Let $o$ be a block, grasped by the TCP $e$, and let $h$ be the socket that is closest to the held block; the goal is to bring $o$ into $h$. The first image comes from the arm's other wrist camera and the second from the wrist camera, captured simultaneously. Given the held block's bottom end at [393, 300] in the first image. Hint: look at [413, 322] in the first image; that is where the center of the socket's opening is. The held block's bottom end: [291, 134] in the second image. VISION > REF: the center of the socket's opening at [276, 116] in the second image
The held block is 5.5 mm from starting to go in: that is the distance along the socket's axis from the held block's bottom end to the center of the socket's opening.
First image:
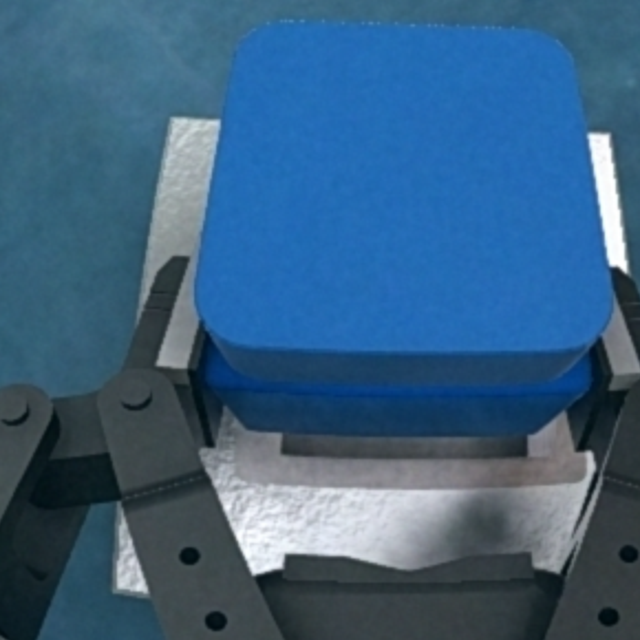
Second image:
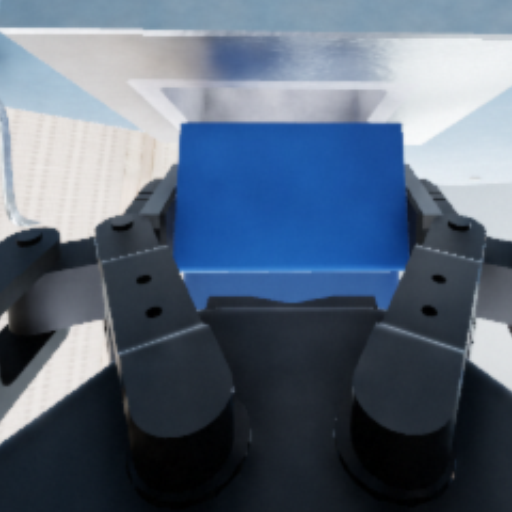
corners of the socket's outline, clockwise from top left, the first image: [284, 192], [540, 199], [557, 455], [266, 454]
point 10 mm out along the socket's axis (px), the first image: [417, 311]
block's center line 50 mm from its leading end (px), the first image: [404, 190]
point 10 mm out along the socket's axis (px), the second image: [276, 145]
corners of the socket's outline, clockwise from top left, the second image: [157, 87], [389, 89], [356, 135], [200, 134]
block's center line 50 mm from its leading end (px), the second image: [291, 289]
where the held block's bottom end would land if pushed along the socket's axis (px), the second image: [291, 119]
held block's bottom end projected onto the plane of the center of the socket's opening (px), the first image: [392, 306]
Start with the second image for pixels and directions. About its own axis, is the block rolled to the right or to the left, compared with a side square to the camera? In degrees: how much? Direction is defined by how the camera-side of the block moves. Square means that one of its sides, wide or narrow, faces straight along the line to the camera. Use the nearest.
right, 0.3°
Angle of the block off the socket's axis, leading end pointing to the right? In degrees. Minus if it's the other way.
-0.5
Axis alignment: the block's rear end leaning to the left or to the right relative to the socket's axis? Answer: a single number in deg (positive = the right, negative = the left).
0.5
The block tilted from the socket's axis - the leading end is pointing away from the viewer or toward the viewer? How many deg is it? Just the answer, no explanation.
toward, 5.3°
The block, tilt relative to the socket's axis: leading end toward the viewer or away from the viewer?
toward
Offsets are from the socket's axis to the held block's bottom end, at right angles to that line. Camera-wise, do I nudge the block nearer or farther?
nearer
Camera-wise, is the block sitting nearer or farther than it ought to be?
farther
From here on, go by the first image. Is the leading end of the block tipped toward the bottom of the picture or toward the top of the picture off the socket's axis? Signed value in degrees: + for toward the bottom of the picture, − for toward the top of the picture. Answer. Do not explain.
5.3
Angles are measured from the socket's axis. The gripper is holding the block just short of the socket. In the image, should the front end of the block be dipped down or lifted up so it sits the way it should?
up
